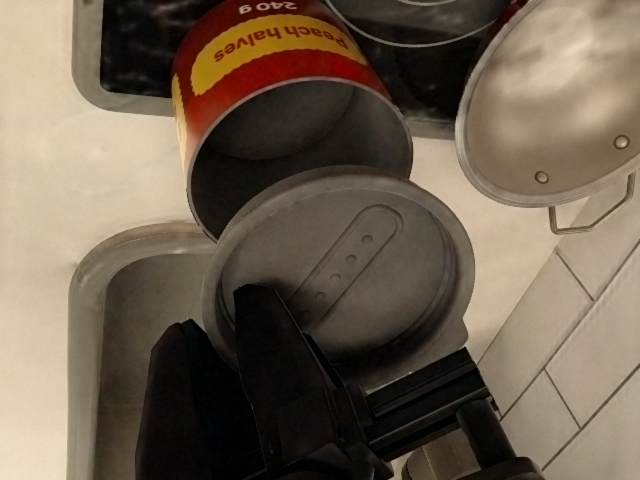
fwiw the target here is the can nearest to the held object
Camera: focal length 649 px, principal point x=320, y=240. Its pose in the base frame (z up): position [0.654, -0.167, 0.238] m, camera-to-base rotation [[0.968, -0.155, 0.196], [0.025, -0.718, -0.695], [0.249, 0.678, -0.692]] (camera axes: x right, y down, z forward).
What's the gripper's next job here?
Tilt the held object's rear end 11° away from the viewer, pivoting on its leading end. Shift the held object 1.2 mm to the right and 3.3 mm toward the viewer. Then push it straight in.
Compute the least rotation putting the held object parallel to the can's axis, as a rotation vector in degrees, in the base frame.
[10, 5, 0]
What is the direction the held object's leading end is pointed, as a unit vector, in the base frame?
[0.08, -0.18, -0.98]
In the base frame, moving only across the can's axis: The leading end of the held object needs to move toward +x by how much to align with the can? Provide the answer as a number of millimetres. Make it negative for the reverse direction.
0.2
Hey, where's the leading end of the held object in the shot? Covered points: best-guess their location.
x=334, y=274
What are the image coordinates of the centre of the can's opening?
x=303, y=180
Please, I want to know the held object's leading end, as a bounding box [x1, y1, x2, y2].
[208, 162, 453, 364]
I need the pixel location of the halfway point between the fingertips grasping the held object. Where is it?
x=235, y=327
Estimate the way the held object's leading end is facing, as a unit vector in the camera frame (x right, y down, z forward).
[-0.17, -0.55, 0.82]
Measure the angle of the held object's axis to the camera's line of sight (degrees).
38°
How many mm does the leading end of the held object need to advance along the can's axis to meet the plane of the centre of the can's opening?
33.8 mm
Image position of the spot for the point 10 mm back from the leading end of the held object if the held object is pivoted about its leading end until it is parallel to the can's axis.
x=345, y=304
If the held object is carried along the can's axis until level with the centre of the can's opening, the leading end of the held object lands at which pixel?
x=302, y=189
